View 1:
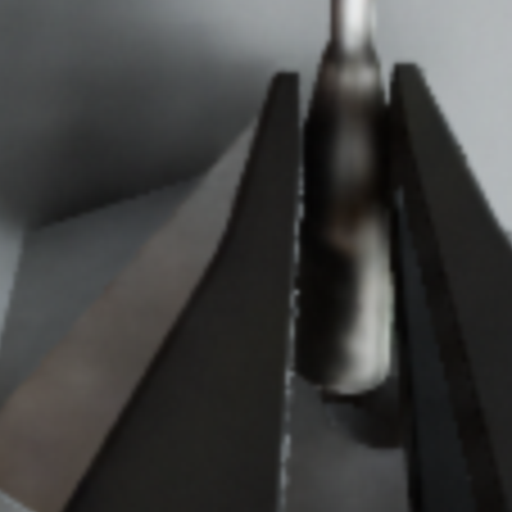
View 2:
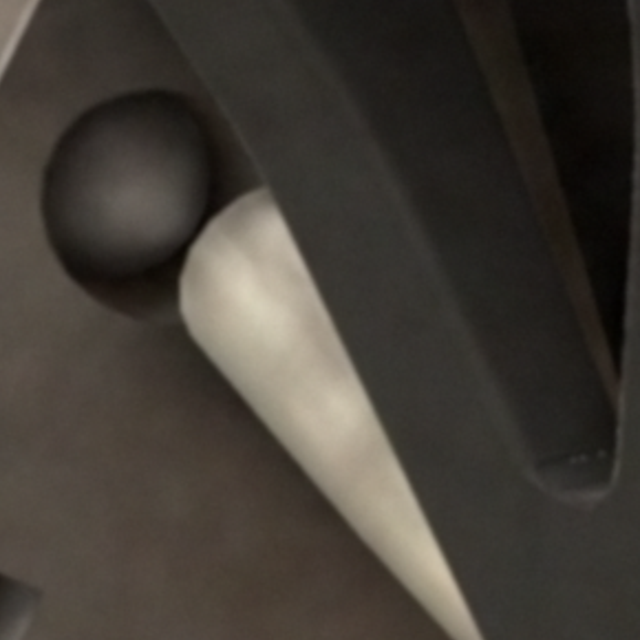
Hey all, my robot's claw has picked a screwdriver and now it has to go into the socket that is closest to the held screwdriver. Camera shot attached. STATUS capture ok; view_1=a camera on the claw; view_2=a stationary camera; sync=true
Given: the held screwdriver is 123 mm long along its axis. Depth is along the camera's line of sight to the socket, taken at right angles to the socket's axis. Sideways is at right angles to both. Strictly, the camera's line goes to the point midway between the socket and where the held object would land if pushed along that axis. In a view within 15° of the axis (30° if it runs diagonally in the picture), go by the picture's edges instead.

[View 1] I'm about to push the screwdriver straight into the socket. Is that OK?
Not yet. Swing the screwdriver's back end 17° right and 17° towards the camera, pivoting on its leading end. Shift the screwdriver 6.6 mm right and 0.7 mm towards the camera. Then guide it straight in.
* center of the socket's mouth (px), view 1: [370, 404]
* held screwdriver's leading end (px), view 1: [336, 366]
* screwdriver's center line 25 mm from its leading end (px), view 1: [344, 209]
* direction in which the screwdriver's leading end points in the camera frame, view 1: [-0.05, 0.96, 0.29]
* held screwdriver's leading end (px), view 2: [280, 269]
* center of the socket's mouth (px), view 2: [163, 208]
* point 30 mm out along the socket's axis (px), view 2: [405, 351]
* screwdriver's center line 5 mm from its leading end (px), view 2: [326, 320]
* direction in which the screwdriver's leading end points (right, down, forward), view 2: [-0.45, -0.60, 0.66]
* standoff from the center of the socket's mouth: 3.6 mm
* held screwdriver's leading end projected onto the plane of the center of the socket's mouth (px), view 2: [254, 253]
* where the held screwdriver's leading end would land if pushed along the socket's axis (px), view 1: [330, 381]
